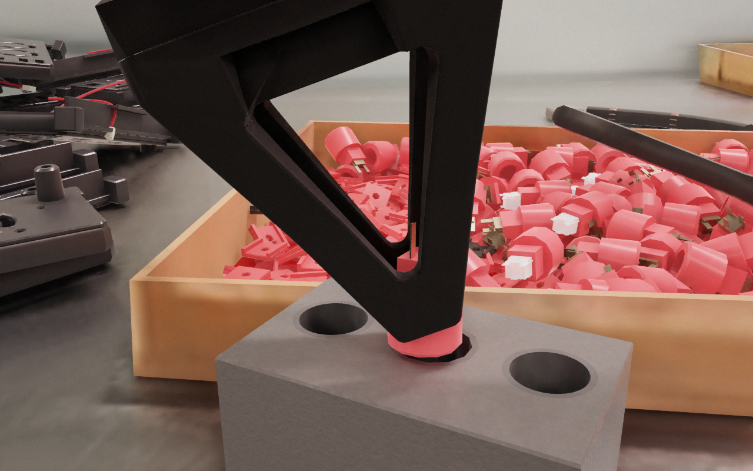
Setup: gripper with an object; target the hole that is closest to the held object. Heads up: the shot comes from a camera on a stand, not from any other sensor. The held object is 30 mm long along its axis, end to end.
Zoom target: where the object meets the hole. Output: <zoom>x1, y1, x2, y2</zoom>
<zoom>350, 250, 530, 430</zoom>
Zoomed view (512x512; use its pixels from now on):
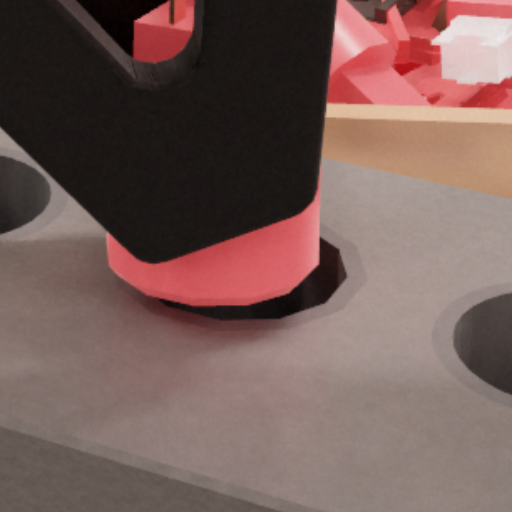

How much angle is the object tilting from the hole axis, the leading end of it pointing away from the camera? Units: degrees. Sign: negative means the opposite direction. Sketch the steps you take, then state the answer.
If it were straight, the object would be seen about 61° from end-on
It's seen about 66° from end-on
Its rear end leans 66 - 61 = 5° further from the camera, so its leading end points nearer to the camera
=> -5

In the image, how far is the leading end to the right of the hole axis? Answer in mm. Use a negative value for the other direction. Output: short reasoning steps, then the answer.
Leading end at [211, 264], hole at [238, 265]
Gap along the axis ≈ 2.0 mm
Pushed straight in, it lands at [210, 285]
Its miss has a component of 27.2 px to the left
Scale that way ≈ 12.04 px/mm
Offset = 27.2 / 12.04 = 2.3 mm
=> -2.3

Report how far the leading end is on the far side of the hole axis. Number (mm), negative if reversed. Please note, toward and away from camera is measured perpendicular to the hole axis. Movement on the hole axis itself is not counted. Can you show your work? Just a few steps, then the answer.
Leading end at [211, 264], hole at [238, 265]
Gap along the axis ≈ 2.0 mm
Pushed straight in, it lands at [210, 285]
Its miss has a component of 21.5 px nearer to the camera
Scale that way ≈ 5.98 px/mm
Offset = 21.5 / 5.98 = 3.6 mm
=> -3.6
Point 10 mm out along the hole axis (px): [240, 157]
